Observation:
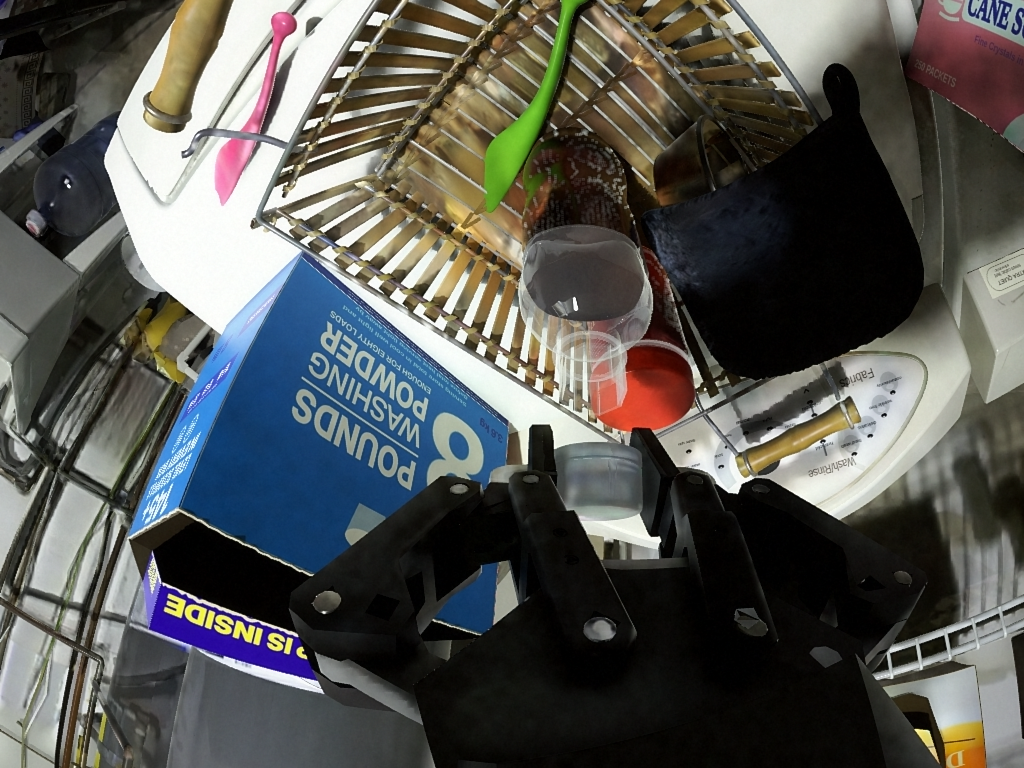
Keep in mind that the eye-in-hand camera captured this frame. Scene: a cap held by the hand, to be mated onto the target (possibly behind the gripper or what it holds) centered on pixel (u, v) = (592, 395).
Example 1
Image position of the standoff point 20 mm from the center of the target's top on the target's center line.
(593, 439)

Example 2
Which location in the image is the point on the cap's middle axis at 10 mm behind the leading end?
(595, 486)

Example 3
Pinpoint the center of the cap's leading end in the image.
(594, 456)

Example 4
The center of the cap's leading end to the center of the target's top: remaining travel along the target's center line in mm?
31 mm

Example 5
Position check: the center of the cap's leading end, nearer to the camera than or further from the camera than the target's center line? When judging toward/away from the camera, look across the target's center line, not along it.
nearer

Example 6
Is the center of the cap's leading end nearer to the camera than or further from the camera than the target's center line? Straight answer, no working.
nearer

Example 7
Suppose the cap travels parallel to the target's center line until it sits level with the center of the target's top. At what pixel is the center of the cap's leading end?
(592, 383)

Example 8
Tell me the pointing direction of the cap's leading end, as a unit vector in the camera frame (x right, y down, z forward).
[0.05, -0.90, 0.43]

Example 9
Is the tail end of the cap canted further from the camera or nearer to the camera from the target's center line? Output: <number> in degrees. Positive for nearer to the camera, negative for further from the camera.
-14

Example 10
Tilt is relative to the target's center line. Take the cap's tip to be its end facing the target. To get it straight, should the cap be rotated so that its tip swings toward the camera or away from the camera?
Away from the camera

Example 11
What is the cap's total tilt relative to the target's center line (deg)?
14°
